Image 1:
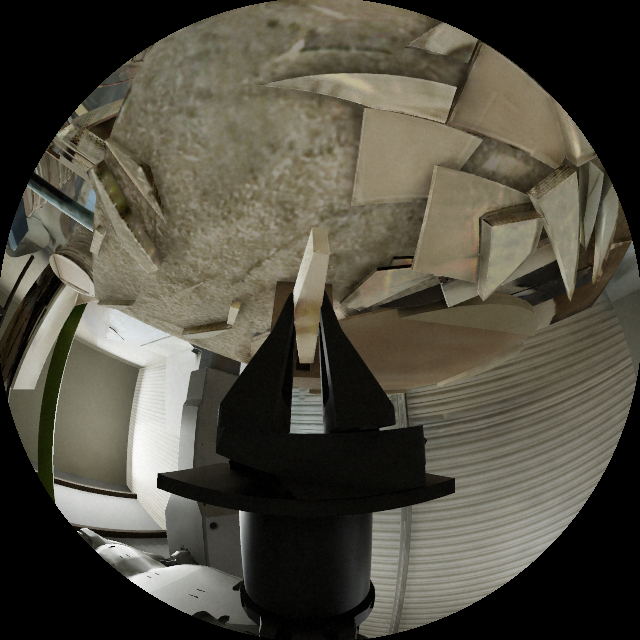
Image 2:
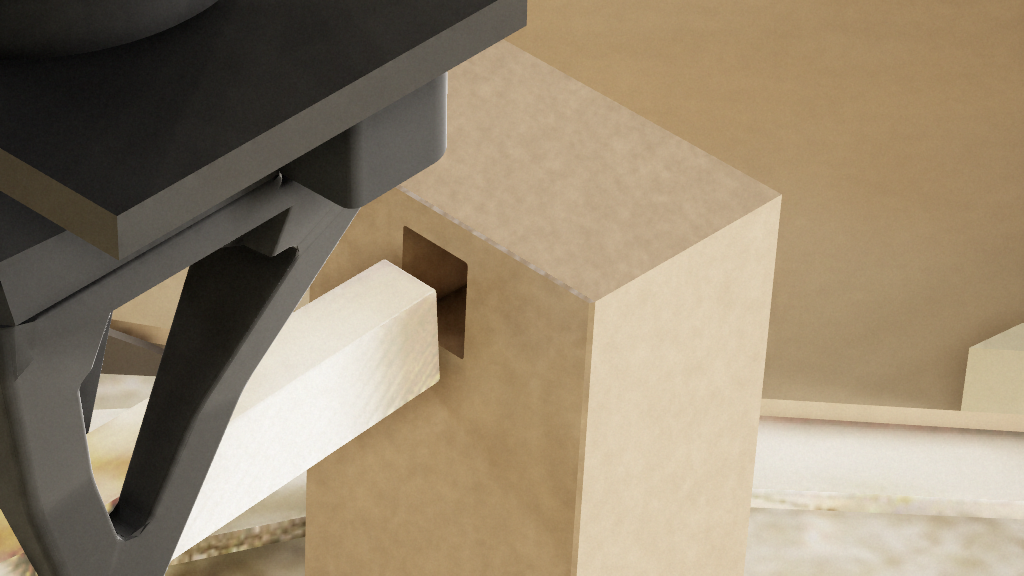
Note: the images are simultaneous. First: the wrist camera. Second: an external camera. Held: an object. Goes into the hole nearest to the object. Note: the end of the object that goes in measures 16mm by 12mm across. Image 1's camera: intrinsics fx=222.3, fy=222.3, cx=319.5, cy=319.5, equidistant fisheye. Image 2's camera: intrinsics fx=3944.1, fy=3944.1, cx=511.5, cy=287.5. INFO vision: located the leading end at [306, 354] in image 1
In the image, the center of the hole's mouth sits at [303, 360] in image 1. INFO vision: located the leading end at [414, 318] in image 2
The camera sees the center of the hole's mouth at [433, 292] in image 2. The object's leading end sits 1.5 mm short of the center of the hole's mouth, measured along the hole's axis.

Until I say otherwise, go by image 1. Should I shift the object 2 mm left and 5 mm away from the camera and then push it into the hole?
Not yet. That move goes the wrong way. Roll the object 2.9° clockwise, as seen from its tail end. Shift the object 2 mm left and 5 mm toward the camera. Then push it straight in.

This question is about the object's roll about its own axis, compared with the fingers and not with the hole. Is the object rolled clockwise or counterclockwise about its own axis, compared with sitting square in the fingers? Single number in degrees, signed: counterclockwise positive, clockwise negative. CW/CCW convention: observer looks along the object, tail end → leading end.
2.2
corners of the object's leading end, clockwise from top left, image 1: [299, 345], [312, 345], [313, 363], [299, 363]
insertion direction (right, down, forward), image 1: [-0.08, 0.48, 0.87]
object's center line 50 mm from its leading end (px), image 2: [152, 479]
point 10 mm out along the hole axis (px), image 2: [382, 320]
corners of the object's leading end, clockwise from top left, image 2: [384, 257], [441, 287], [444, 379], [388, 348]
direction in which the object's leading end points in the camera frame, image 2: [0.69, -0.43, 0.59]
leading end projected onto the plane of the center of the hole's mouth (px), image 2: [421, 314]
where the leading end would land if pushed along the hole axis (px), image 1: [306, 355]
